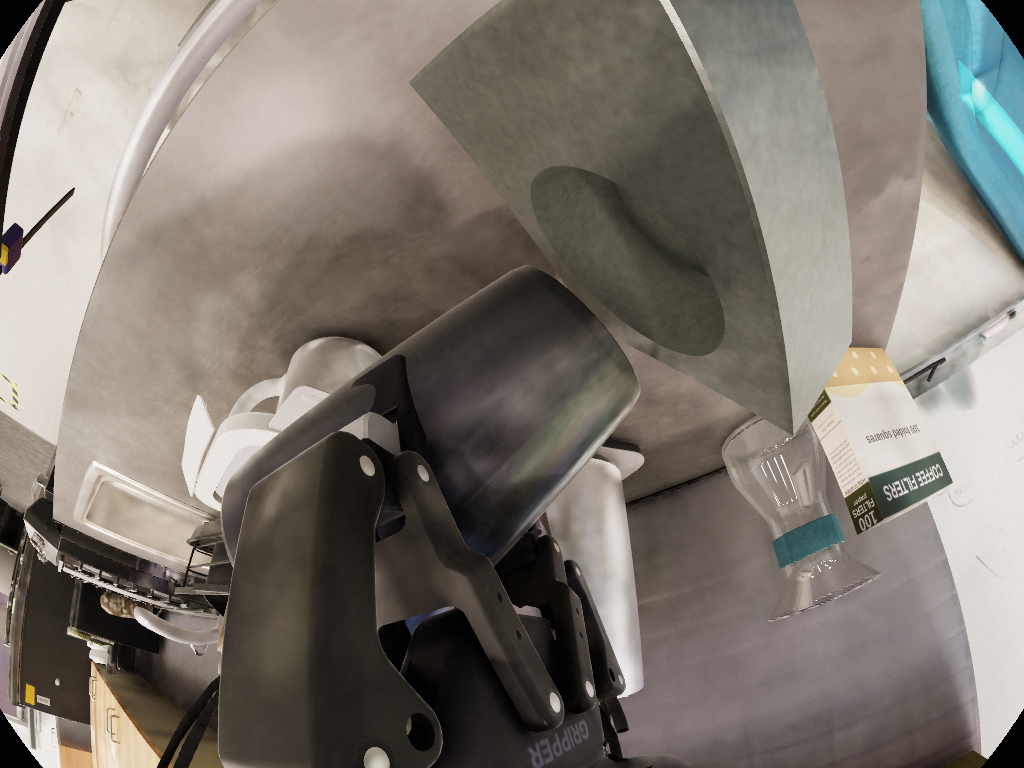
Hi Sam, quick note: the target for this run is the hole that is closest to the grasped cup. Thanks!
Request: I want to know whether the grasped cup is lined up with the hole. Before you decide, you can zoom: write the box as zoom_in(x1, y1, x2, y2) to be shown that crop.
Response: zoom_in(280, 50, 830, 600)
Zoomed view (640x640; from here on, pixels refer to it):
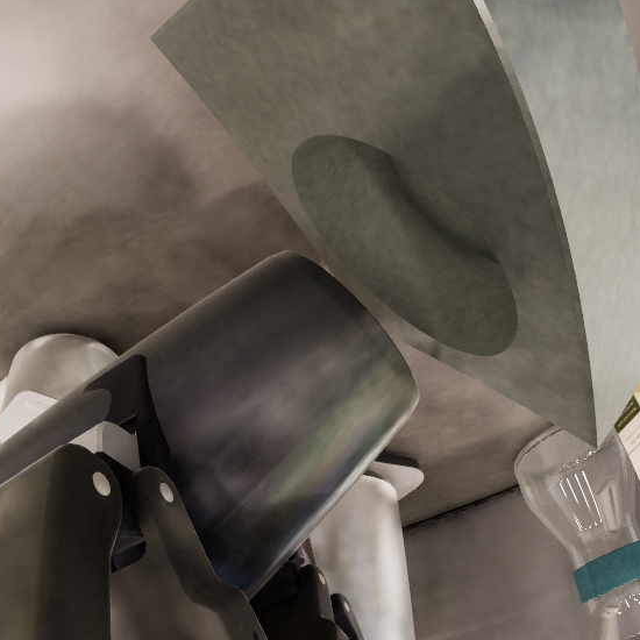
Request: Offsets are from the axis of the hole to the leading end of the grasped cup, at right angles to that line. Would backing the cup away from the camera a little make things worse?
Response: Yes
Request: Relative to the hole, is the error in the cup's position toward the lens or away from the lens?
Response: Away from the lens
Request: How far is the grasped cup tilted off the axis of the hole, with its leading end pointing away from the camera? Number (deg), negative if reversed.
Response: -1
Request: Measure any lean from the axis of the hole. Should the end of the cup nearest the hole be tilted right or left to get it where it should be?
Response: left
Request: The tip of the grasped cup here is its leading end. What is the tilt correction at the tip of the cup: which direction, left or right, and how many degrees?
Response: Left, 4°
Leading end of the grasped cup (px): (348, 328)
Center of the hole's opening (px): (396, 254)
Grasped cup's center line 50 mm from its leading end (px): (220, 443)
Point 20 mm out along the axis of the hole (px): (345, 307)
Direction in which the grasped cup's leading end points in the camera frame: [0.74, -0.67, 0.02]
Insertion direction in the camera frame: [0.69, -0.72, 0.04]
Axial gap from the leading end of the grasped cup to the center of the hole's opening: 18 mm
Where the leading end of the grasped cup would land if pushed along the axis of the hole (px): (387, 287)
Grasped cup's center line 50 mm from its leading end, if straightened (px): (228, 453)
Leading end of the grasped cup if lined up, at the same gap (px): (350, 301)
